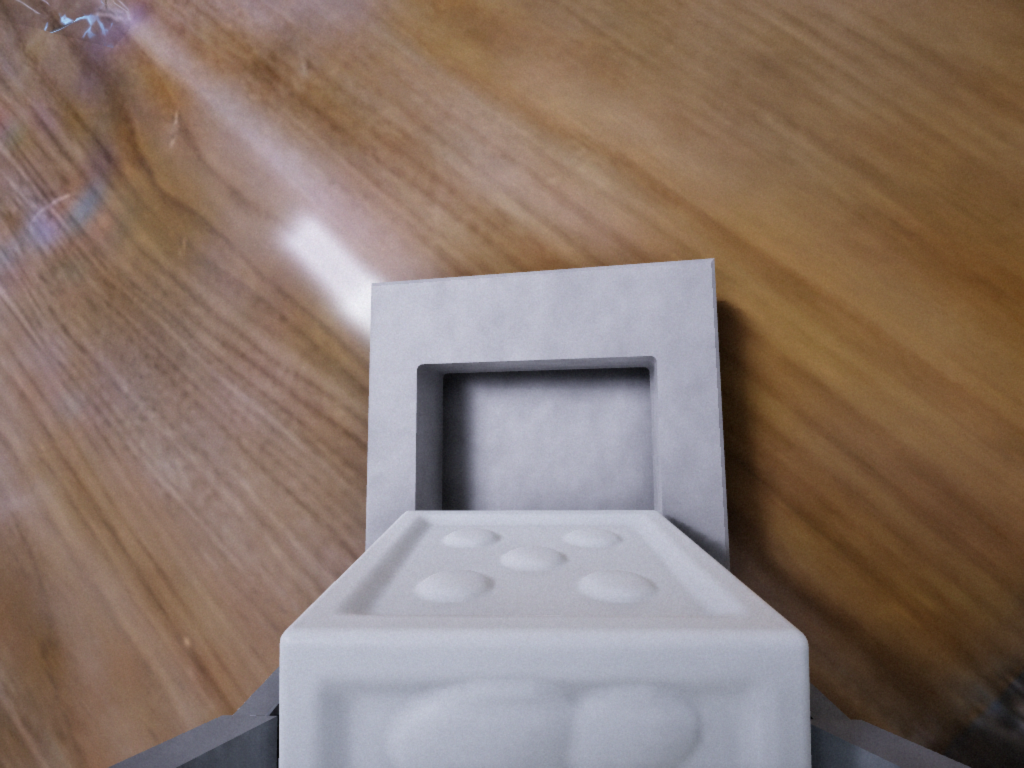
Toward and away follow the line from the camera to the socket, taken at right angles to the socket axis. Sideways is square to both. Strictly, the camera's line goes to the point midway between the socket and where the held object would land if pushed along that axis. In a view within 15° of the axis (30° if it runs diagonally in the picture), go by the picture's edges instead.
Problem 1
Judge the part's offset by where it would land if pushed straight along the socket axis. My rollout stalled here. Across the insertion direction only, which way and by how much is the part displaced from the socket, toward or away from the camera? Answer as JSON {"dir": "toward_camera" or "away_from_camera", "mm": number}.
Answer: {"dir": "away_from_camera", "mm": 26}
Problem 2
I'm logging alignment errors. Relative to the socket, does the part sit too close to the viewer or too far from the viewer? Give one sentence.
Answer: It sits too far from the viewer.
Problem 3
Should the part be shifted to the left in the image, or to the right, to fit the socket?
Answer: It should be shifted to the left.
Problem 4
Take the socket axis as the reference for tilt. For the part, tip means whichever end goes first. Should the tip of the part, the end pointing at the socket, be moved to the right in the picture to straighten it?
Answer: Yes
